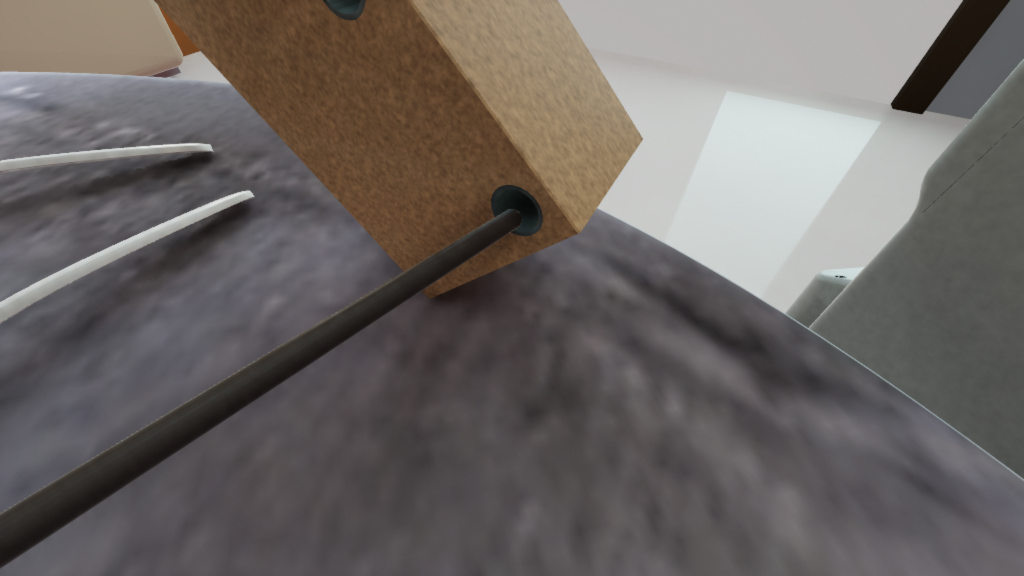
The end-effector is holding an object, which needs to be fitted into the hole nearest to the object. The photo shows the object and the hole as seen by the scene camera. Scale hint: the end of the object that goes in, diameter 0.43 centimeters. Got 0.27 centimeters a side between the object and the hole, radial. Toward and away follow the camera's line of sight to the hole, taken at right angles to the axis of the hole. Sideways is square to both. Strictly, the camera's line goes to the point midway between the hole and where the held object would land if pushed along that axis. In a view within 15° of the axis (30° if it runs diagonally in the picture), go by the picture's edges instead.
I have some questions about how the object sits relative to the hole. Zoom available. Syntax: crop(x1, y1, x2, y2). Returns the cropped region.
crop(390, 170, 570, 350)
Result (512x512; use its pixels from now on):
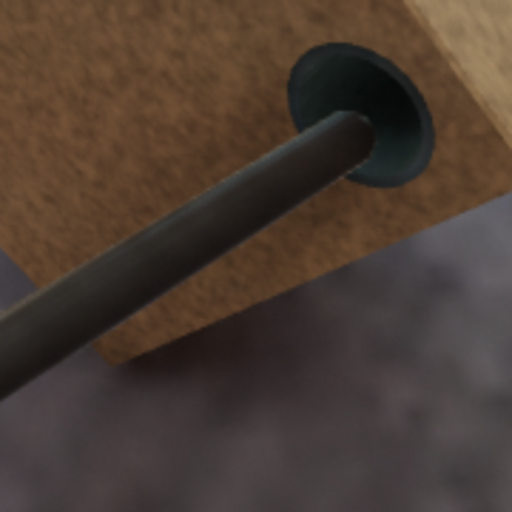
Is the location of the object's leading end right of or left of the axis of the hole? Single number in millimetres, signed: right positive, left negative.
0.7
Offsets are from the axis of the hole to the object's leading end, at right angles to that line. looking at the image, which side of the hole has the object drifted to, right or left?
right
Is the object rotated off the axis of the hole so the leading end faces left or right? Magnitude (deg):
Right, 13°
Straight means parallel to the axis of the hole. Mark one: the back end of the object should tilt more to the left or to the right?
right
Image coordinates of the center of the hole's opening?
(359, 118)
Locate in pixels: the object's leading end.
(360, 131)
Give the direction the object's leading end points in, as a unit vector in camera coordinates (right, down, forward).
[0.69, -0.52, 0.51]
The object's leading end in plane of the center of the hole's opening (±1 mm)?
Yes
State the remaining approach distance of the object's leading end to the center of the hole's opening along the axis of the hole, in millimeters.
0.7 mm
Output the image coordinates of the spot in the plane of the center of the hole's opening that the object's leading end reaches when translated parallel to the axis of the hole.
(365, 125)
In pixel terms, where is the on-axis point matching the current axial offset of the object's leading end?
(354, 124)
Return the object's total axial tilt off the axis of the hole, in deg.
15°
